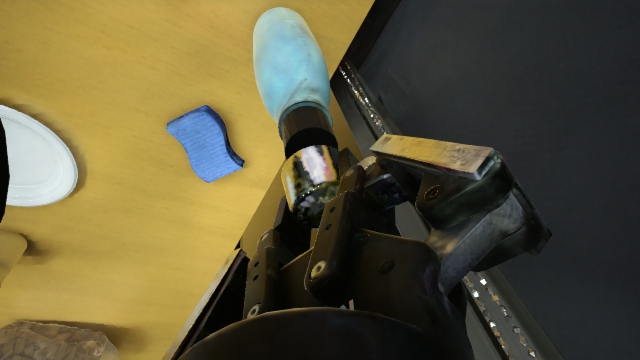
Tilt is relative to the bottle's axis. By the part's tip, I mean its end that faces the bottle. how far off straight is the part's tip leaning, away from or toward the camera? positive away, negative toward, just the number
-8°

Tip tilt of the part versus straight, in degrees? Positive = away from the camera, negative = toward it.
-8°

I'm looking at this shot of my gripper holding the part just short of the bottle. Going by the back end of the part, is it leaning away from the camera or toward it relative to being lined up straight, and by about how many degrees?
Away from the camera, 8°

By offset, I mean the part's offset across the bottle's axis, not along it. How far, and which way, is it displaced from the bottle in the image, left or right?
2 mm left

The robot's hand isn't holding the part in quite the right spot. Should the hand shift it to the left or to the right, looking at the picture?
It should shift it to the right.

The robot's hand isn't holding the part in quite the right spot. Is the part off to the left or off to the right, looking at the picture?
It's off to the left.

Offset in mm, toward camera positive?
-4 mm

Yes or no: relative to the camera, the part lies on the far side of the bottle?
Yes

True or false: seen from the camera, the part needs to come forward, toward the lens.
True

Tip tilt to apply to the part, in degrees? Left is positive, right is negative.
-4°
